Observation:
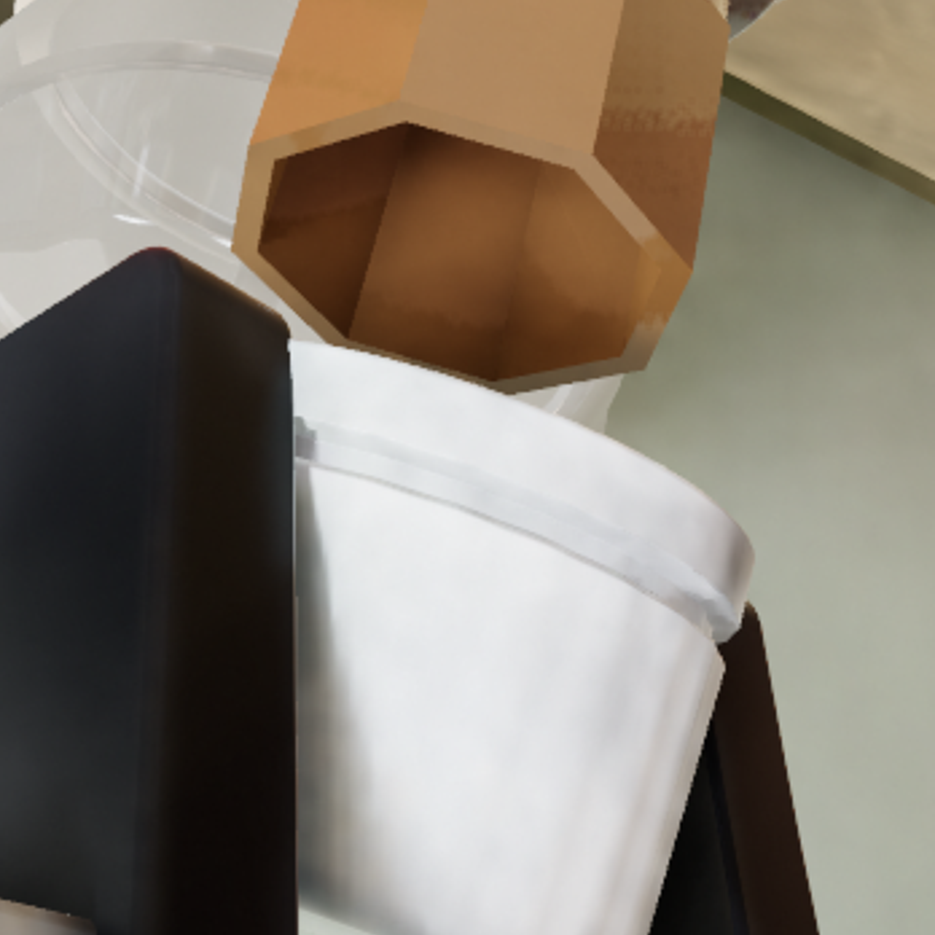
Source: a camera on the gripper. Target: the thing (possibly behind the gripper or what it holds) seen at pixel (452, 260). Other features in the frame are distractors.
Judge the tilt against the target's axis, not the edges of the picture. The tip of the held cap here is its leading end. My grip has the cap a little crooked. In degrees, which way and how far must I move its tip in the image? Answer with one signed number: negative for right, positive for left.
3.3°

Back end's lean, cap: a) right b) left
b

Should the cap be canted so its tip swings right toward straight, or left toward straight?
Left

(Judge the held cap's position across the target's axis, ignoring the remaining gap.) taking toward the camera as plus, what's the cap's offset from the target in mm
+2 mm

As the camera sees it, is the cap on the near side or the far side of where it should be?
the near side

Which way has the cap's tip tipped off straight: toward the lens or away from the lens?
Toward the lens, by 15.9°.

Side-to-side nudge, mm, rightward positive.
-2 mm

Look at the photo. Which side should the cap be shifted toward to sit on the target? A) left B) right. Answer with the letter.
A
